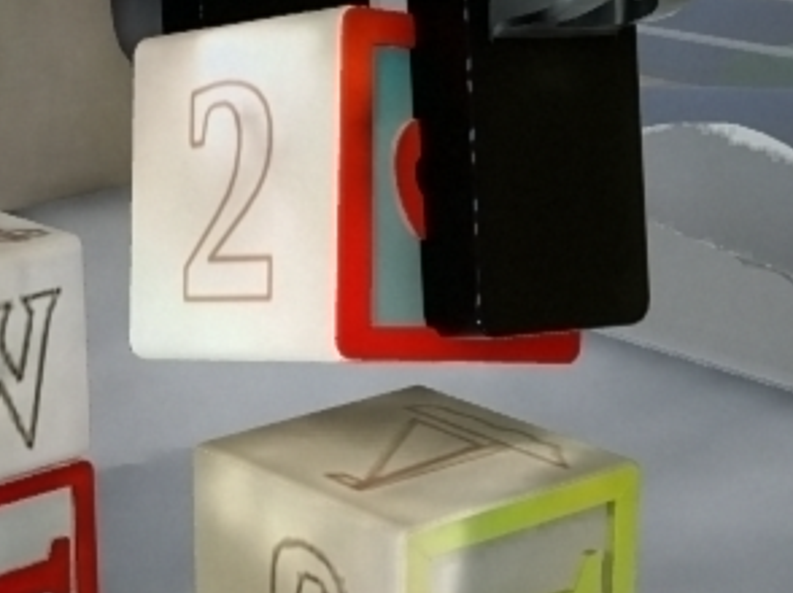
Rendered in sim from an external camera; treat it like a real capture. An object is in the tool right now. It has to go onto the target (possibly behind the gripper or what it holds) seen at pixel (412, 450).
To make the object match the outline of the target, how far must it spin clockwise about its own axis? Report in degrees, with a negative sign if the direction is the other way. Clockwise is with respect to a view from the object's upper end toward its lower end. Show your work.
Across its lower end, its midline runs from [225, 359] to [468, 364]
Matched to the target, that would run from [224, 359] to [469, 364]
So it's rolled about 1° anticlockwise
=> 1
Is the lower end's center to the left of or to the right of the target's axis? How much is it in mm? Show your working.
Lower end at [351, 362], target at [412, 450]
Gap along the axis ≈ 9.4 mm
Pushed straight on, it lands at [351, 457]
Its miss has a component of 61.0 px to the left
Scale that way ≈ 10.64 px/mm
Offset = 61.0 / 10.64 = 5.7 mm
=> 5.7 mm left
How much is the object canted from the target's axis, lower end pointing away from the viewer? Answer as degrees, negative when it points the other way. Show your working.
If it were straight, the object would be seen about 72° from end-on
It's seen about 90° from end-on
Its upper end leans 90 - 72 = 18° away from the viewer, so its lower end points toward the viewer
=> -18
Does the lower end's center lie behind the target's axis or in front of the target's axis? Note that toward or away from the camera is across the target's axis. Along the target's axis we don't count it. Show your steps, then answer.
Lower end at [351, 362], target at [412, 450]
Gap along the axis ≈ 9.4 mm
Pushed straight on, it lands at [351, 457]
Its miss has a component of 7.0 px toward the viewer
Scale that way ≈ 3.55 px/mm
Offset = 7.0 / 3.55 = 2.0 mm
=> in front
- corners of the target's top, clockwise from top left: [187, 442], [421, 379], [645, 457], [401, 533]
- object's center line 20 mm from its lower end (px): [355, 145]
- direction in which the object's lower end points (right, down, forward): [-0.02, 1.00, 0.05]
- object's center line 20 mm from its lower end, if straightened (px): [351, 150]
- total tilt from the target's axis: 18 degrees
